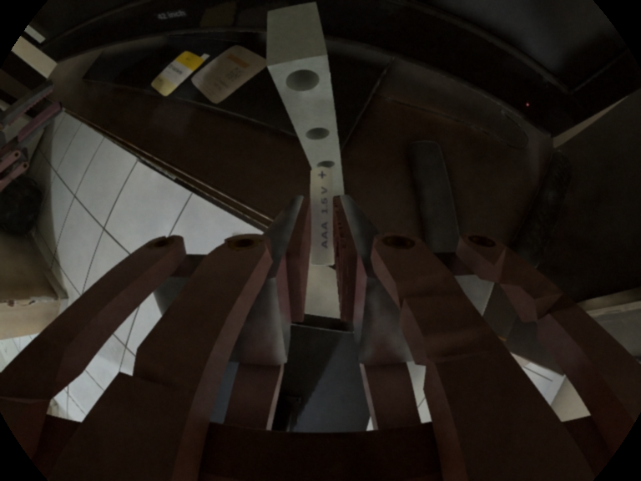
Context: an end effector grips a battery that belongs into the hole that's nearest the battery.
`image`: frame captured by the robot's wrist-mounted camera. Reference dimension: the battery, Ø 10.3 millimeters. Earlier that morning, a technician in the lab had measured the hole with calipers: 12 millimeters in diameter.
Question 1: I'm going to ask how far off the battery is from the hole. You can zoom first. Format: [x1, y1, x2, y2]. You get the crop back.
[230, 90, 410, 270]
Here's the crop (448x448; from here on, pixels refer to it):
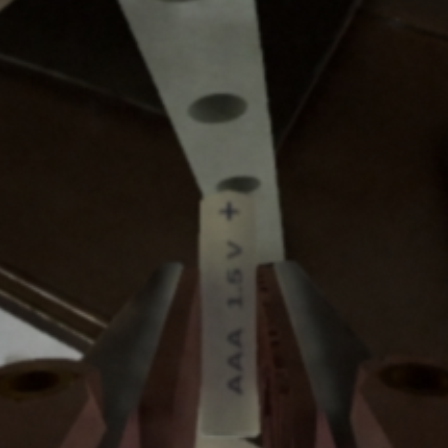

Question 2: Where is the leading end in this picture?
(228, 195)

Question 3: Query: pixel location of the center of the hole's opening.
(217, 109)

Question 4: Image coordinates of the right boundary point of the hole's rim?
(247, 105)

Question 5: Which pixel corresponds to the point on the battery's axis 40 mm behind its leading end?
(229, 412)

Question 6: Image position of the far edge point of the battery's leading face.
(229, 206)

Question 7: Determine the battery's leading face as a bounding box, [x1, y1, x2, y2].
[200, 184, 255, 206]

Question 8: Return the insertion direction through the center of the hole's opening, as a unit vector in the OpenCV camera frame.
[-0.11, -0.99, 0.11]

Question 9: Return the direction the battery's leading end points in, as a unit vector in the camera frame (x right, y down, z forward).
[0.00, -0.99, 0.13]

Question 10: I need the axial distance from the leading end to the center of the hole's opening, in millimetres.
20.5 mm

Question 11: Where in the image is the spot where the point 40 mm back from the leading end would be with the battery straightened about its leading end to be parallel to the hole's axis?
(253, 411)

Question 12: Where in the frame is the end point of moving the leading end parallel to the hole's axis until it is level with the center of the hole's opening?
(216, 102)

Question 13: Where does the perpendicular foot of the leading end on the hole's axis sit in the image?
(228, 200)

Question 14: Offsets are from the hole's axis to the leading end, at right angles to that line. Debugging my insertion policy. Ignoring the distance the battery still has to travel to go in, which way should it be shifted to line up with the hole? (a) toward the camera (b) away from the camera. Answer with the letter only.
b

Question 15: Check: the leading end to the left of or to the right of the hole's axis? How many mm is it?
0.0 mm

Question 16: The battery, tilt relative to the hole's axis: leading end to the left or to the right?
Right

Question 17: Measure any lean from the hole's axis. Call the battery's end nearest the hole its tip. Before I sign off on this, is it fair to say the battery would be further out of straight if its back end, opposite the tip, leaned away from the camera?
No

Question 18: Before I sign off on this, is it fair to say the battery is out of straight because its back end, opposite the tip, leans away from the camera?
No

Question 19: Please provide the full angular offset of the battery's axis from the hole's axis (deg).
6°
